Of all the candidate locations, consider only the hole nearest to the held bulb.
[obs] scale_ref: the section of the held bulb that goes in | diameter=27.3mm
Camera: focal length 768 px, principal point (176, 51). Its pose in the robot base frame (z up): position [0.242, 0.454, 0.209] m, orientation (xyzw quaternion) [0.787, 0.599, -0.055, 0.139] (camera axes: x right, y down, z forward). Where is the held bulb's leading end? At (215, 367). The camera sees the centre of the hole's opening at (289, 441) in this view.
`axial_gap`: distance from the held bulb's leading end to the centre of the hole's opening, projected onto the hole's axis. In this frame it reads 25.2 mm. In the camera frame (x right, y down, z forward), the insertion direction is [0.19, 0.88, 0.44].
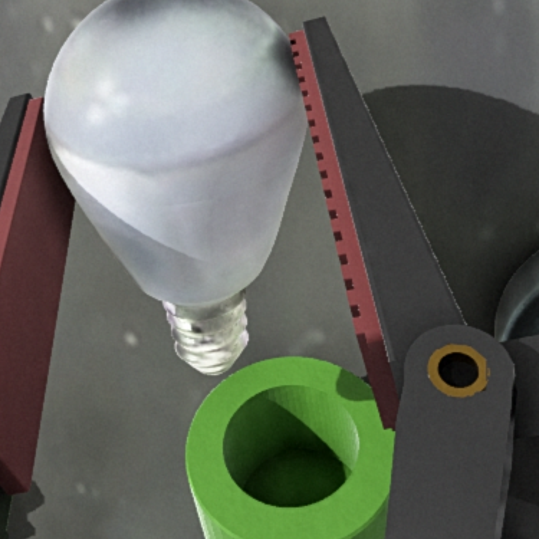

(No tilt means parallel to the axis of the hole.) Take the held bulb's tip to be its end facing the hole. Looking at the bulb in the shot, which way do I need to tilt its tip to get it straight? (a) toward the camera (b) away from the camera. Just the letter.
b
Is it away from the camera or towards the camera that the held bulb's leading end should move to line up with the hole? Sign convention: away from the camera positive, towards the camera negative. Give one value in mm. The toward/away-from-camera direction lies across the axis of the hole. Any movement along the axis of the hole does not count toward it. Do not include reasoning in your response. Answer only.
-3.3
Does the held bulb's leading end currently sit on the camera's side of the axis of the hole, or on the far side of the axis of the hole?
Far side
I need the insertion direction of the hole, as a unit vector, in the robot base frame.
[0.93, -0.16, -0.33]
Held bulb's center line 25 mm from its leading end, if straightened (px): (195, 284)
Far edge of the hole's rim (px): (275, 386)
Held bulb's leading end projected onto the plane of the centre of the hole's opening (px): (233, 441)
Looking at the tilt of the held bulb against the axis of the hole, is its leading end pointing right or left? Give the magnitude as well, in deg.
3° left
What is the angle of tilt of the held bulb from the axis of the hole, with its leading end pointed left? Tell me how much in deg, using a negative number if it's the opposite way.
3
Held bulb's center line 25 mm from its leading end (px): (199, 267)
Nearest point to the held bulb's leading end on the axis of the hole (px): (275, 366)
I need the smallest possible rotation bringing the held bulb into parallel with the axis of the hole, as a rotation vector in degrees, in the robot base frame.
[2, 13, -1]
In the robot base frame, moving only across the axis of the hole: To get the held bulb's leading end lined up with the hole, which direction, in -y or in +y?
+y
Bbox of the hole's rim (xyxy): [223, 384, 358, 507]
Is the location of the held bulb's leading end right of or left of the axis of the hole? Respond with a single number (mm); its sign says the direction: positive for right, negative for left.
-12.9
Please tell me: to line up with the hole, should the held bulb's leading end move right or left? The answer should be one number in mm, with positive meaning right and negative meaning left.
12.9
